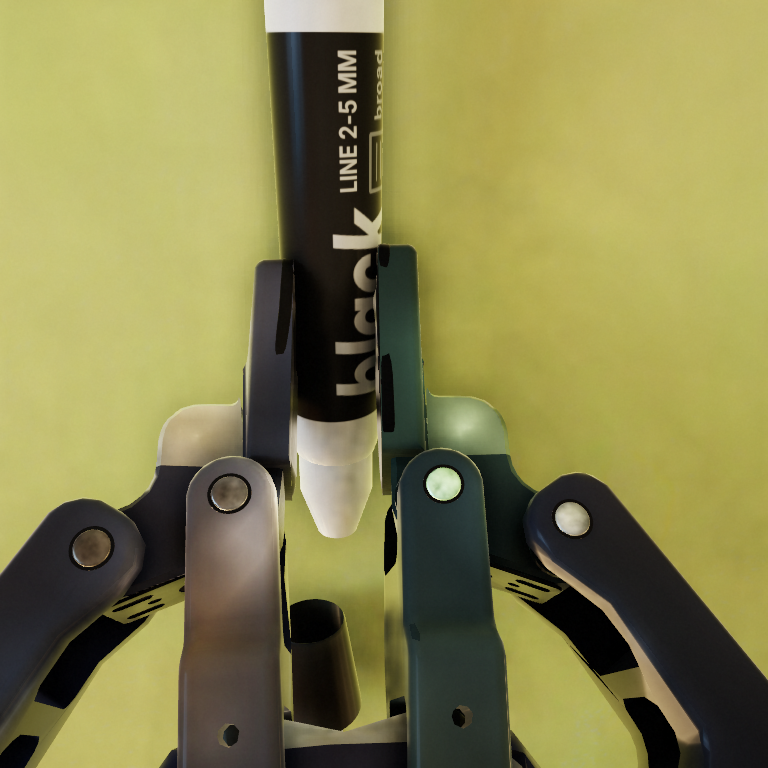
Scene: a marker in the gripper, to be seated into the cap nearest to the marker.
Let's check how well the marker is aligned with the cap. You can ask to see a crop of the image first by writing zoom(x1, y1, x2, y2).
zoom(180, 280, 580, 680)
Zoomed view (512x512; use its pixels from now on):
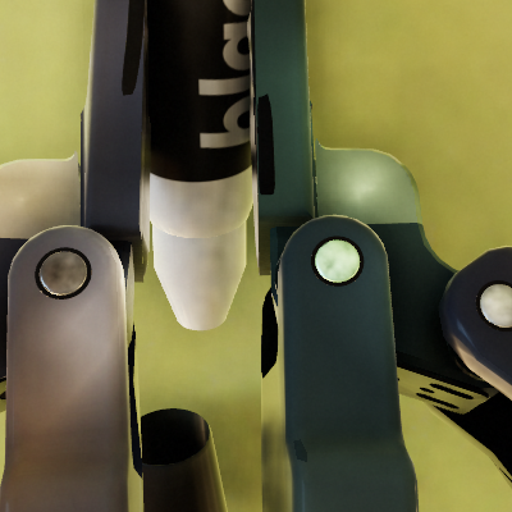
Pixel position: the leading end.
[201, 315]
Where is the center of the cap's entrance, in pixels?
[166, 437]
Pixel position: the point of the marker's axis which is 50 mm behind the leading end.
[194, 17]
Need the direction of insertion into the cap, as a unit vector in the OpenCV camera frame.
[0.06, 0.93, 0.36]
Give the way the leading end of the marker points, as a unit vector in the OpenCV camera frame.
[-0.01, 0.91, 0.41]
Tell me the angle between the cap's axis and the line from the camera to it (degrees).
52.4°
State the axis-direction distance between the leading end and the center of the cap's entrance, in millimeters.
22.9 mm
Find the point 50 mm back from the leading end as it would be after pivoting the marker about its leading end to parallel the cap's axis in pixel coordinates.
[172, 12]
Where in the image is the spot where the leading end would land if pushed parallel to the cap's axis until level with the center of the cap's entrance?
[212, 432]
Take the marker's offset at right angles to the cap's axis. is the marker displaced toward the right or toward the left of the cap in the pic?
toward the right
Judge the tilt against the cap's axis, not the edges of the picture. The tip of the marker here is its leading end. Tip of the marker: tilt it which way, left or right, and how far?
3.3° to the right
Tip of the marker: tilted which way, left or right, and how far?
3.3° to the left
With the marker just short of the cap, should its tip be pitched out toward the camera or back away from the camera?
Out toward the camera
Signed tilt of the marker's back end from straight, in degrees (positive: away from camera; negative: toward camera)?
-3.9°
